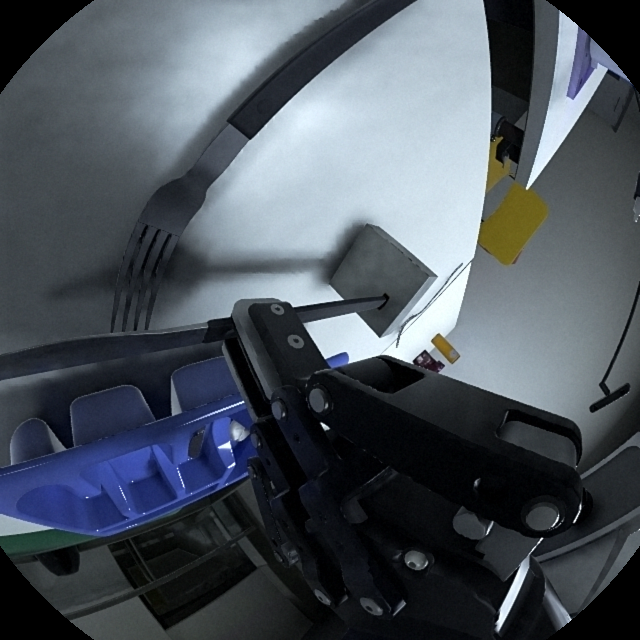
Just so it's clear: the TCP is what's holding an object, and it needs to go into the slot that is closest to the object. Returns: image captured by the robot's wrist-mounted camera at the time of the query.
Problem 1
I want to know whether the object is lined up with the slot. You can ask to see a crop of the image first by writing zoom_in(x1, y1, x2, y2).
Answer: zoom_in(320, 250, 420, 350)
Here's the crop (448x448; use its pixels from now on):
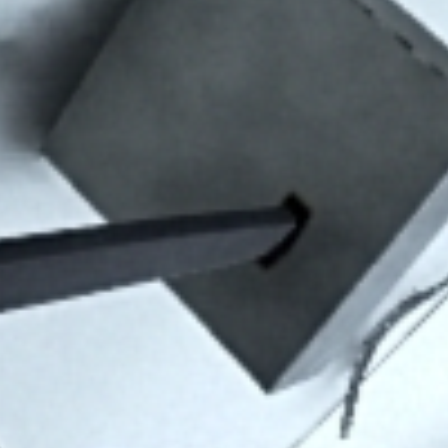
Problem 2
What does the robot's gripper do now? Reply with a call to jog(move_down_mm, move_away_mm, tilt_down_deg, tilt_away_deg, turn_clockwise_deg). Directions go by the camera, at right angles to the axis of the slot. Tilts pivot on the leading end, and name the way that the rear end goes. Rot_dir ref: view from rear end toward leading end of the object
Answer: jog(0.1, -0.6, 0, -4, -13)
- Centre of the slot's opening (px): x=279, y=232
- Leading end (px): x=273, y=233
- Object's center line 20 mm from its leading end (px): x=190, y=247
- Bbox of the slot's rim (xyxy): [248, 194, 310, 268]
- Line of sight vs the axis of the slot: 28.5°
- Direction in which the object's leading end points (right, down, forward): [0.71, -0.14, 0.69]
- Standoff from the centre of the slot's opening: 0.9 mm
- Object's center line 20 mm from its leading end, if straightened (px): x=199, y=247
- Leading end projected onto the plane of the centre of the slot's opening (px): x=276, y=232
